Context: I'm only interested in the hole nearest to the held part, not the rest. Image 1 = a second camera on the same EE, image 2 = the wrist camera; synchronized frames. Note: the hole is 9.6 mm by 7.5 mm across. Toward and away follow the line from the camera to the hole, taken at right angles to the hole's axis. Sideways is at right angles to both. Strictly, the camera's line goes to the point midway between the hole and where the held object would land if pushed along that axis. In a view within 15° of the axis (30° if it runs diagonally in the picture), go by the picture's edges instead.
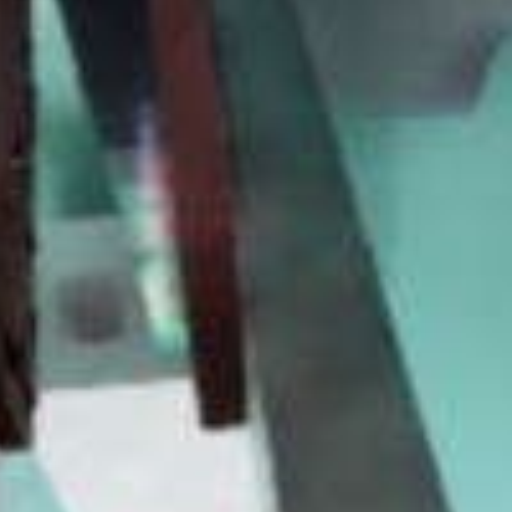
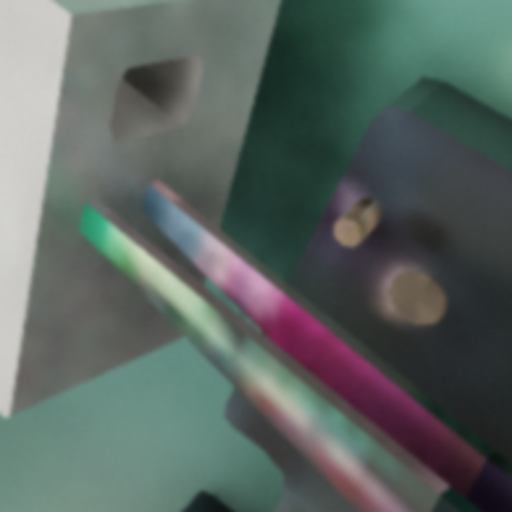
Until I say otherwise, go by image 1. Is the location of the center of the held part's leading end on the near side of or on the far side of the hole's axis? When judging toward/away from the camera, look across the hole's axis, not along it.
Near side
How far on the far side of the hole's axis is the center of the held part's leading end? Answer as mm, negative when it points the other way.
-4.5
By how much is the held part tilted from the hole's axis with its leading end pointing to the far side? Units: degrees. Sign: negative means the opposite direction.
-0.7
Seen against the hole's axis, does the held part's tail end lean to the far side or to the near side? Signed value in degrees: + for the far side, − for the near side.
0.7
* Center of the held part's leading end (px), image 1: [172, 316]
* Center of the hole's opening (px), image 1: [89, 307]
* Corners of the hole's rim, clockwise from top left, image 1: [58, 276], [118, 270], [122, 340], [59, 346]
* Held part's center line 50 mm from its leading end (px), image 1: [114, 26]
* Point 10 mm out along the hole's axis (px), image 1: [75, 264]
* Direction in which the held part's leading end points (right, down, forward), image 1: [0.18, 0.60, 0.78]
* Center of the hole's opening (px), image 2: [157, 99]
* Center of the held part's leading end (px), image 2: [119, 204]
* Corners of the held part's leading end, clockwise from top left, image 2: [84, 201], [157, 178], [150, 207], [79, 231]
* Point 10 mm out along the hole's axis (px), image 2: [233, 157]
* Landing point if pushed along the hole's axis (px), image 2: [112, 198]
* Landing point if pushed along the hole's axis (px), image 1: [172, 320]
